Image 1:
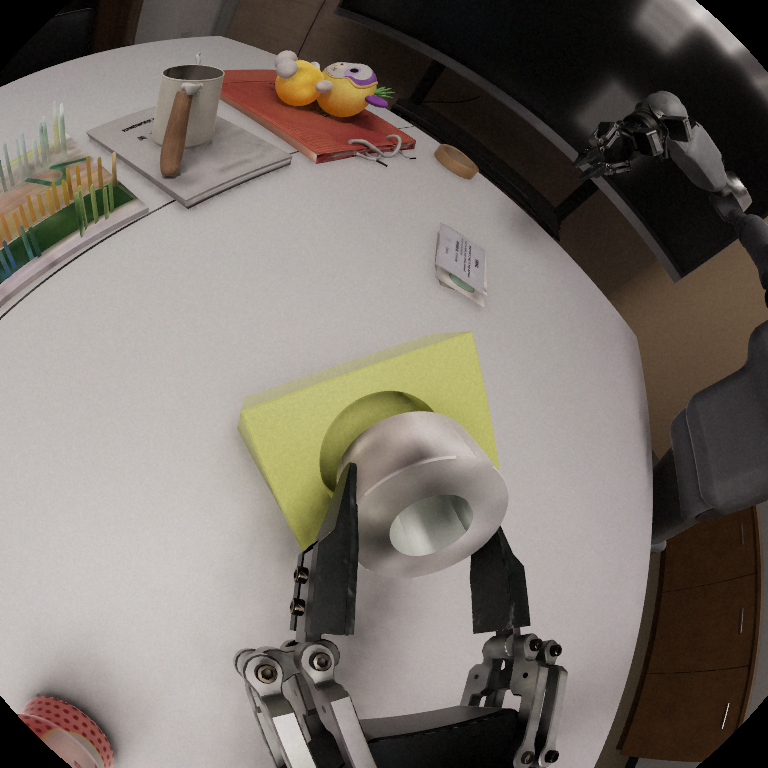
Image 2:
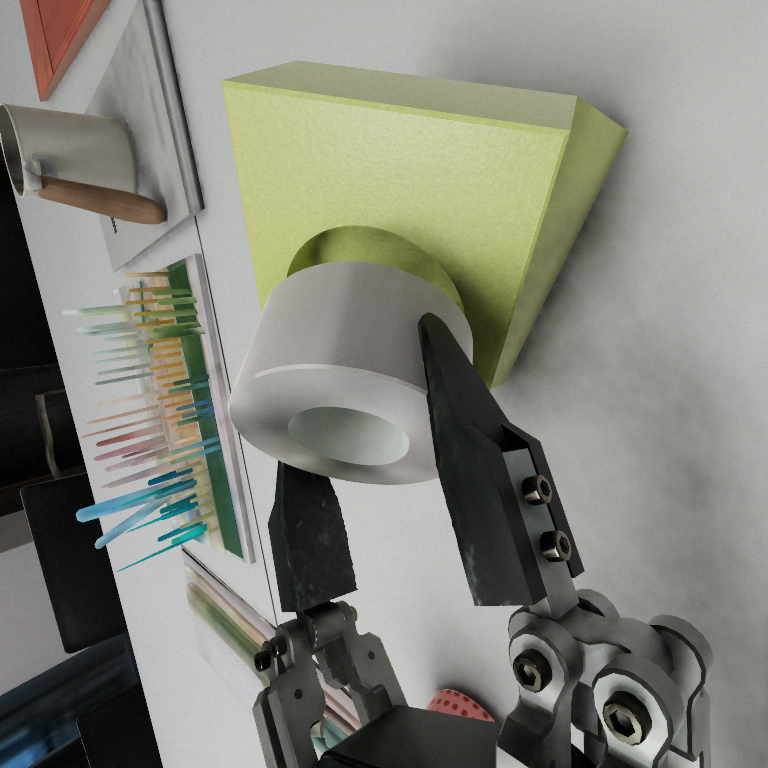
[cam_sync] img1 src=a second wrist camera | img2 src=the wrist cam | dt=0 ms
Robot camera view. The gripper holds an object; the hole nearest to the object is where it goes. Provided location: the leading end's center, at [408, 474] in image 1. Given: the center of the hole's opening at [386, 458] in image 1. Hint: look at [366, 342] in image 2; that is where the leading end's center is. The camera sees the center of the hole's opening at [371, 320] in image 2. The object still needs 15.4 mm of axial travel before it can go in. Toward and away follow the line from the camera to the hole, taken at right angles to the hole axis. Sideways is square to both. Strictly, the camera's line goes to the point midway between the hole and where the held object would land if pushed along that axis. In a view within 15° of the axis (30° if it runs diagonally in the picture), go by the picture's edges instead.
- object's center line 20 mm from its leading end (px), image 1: [422, 504]
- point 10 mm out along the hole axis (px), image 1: [395, 465]
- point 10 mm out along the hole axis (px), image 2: [359, 337]
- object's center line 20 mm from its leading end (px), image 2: [356, 398]
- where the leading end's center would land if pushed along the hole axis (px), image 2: [383, 315]
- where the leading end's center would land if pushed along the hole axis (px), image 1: [395, 463]

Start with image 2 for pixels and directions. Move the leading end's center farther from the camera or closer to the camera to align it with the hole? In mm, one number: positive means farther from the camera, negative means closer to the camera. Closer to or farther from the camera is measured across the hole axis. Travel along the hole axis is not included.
4.6

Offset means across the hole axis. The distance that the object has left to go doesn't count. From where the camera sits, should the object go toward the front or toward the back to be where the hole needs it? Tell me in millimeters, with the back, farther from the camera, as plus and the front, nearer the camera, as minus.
+4.6 mm

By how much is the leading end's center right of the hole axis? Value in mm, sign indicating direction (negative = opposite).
2.7

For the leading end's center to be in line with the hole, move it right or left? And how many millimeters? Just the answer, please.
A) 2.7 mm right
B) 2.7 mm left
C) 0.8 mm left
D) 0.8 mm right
B

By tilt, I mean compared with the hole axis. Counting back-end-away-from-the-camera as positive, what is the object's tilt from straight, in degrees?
6 degrees

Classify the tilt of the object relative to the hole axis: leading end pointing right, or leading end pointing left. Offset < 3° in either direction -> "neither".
left

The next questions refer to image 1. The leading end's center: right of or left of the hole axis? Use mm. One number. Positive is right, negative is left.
4.2
